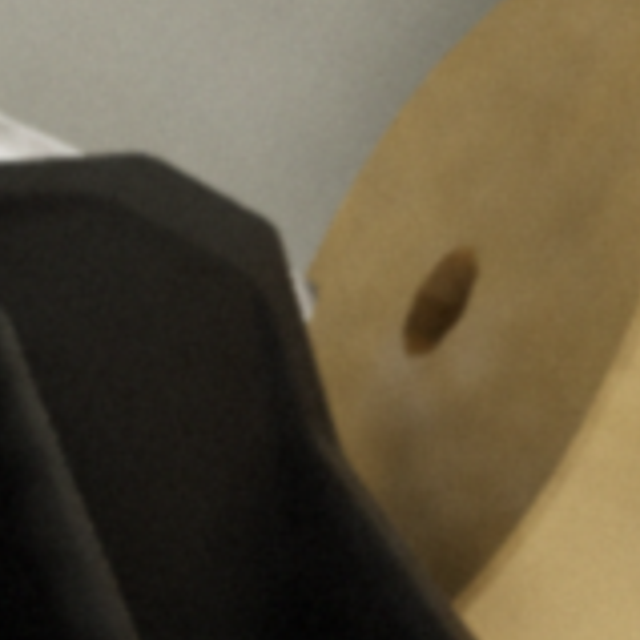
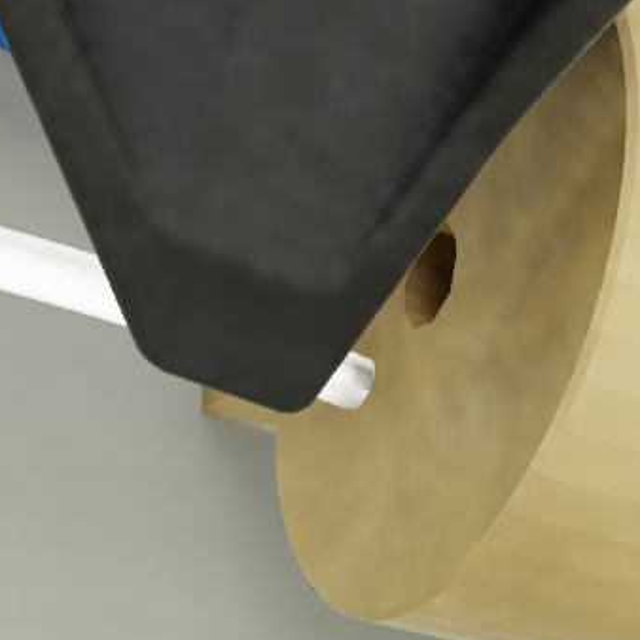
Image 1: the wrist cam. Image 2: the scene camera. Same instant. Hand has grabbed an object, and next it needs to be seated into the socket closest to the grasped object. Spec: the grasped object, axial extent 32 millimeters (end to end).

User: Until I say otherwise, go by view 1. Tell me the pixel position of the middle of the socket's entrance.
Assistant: (439, 301)

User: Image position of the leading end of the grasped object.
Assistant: (303, 308)

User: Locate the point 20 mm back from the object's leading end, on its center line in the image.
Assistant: (59, 181)

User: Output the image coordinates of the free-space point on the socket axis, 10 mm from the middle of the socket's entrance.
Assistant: (312, 236)

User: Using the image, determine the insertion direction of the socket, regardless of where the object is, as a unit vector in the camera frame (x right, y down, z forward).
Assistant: [0.87, 0.46, 0.19]

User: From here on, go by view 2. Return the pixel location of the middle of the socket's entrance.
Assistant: (429, 274)

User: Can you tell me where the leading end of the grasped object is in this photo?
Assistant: (363, 385)

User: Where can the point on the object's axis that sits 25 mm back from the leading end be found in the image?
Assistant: (30, 271)

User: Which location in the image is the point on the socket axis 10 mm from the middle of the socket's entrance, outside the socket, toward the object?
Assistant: (310, 235)

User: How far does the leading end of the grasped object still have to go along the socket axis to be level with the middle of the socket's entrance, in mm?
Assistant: 4.9 mm

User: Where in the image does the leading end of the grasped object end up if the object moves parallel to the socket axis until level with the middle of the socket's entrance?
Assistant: (422, 402)

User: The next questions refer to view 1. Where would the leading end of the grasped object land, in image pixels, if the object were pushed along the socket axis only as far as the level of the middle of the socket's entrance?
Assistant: (361, 338)

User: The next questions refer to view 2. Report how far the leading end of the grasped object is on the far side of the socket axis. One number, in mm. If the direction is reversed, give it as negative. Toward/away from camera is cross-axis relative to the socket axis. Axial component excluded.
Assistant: -5.3

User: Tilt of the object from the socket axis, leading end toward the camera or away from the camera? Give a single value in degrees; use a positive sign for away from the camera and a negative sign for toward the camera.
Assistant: -1

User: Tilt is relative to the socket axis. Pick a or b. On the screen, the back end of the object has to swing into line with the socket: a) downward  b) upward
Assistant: a

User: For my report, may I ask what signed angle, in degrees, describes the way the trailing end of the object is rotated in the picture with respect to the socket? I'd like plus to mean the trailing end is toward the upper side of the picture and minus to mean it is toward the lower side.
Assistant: +3°
